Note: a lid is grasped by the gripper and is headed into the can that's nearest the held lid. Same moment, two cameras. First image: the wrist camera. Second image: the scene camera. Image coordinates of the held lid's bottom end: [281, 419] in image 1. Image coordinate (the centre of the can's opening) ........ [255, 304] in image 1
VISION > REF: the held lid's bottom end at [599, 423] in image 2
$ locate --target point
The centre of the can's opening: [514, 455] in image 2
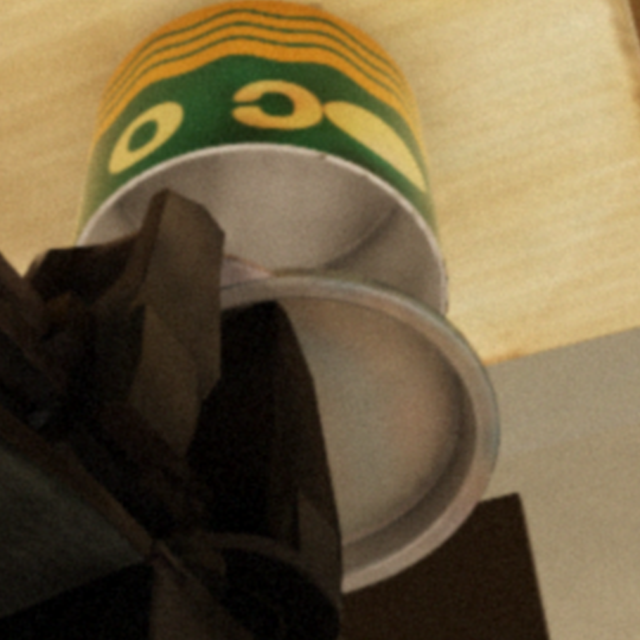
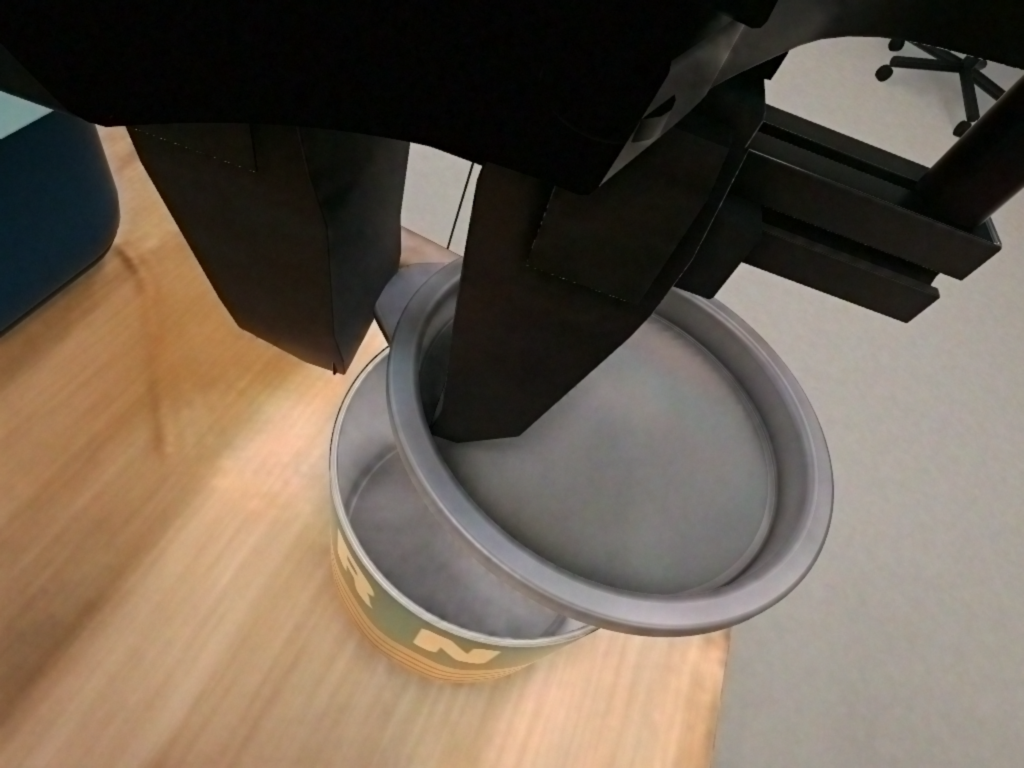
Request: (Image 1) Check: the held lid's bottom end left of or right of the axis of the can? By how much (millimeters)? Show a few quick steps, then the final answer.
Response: Leading end at [281, 419], can at [255, 304]
Gap along the axis ≈ 19.4 mm
Pushed straight in, it lands at [279, 341]
Its miss has a component of 24.3 px right
Scale that way ≈ 5.87 px/mm
Offset = 24.3 / 5.87 = 4.1 mm
=> 4.1 mm right
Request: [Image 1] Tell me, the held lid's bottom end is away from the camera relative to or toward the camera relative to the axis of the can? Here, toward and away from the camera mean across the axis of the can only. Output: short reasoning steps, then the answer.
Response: Image 1: leading end at [281, 419], can at [255, 304]
Image 2: leading end at [599, 423], can at [514, 455]
Let g be the gap along the axis, d the offset away from image 1's camera, and s the offset to the right in image 1
s ≈ 4.1 mm
In image 1 it looks 18.5 mm out along the axis: 0.63 g + 0.78 d - 0.01 s = 18.5
In image 2 it looks 9.0 mm across the axis (right is positive): 0.96 d + 0.29 s = 9.0
Solving: g = 19.4 mm, d = 8.1 mm
=> away
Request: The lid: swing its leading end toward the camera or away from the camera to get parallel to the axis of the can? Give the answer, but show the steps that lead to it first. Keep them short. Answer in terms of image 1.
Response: Leading end at [281, 419]
10 mm back along its center line: [287, 461]
If it were straight, that would be at [281, 464]
The difference has a component of 3.0 px toward the camera
At about 4.54 px/mm, that's 3.0 / 4.54 = 0.7 mm
Its tail end leans asin(0.7 / 10) = 4° that way, so its leading end points away from the camera
=> toward
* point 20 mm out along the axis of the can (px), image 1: [254, 384]
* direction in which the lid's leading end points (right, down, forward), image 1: [-0.03, -0.56, 0.83]
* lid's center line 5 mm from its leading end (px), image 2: [612, 404]
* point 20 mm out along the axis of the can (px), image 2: [546, 399]
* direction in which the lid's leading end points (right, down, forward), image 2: [-0.26, 0.61, 0.75]
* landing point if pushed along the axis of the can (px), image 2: [560, 473]
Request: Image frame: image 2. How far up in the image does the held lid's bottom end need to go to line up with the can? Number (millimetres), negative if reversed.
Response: 2.7
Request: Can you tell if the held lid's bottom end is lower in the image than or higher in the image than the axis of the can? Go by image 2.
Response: lower
